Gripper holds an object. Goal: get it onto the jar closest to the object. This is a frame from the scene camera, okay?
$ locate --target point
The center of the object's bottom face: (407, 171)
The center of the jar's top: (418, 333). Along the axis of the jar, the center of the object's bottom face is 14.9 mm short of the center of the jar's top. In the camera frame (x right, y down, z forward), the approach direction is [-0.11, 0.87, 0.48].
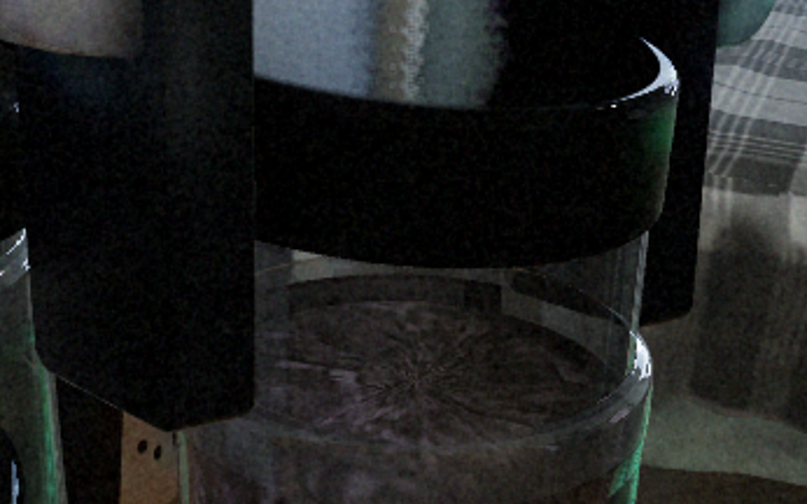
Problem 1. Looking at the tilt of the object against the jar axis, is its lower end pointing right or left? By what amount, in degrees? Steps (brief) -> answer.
Lower end at (407, 171)
10 mm back along its center line: (414, 57)
If it were straight, that would be at (410, 56)
The difference has a component of 4.3 px right
At about 12.08 px/mm, that's 4.3 / 12.08 = 0.4 mm
Its top leans asin(0.4 / 10) = 2° that way, so its lower end points left
Final answer: Left, 2°
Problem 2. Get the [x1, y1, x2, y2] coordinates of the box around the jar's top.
[169, 247, 652, 447]
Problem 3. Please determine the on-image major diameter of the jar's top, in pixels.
484 px
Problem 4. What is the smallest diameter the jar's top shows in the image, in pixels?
198 px
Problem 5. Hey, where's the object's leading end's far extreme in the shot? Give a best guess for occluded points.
(410, 99)
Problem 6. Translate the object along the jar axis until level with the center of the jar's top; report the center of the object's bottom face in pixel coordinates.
(402, 327)
